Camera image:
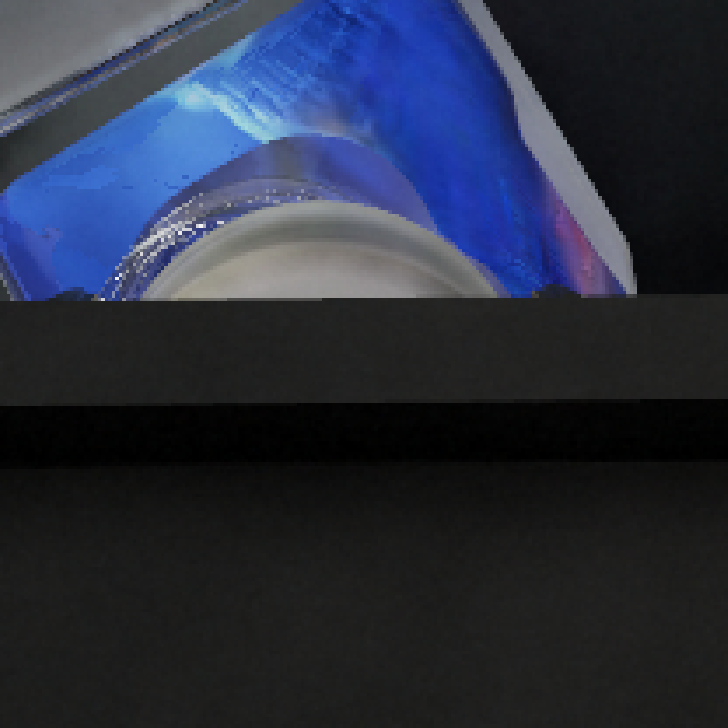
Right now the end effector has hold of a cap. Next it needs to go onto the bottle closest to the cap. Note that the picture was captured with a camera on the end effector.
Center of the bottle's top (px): (221, 369)
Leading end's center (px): (319, 423)

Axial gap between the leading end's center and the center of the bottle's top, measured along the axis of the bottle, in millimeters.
Can't tell exactly from nearly end-on: probably 17 to 39 mm. A side view would help.
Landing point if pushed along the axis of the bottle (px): (358, 367)

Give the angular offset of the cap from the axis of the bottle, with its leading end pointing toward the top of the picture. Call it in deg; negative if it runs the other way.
+2

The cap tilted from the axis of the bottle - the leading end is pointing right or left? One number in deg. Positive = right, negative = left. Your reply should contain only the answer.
-9

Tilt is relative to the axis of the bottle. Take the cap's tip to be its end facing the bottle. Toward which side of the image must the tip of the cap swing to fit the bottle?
Right
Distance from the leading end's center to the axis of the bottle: 15.2 mm
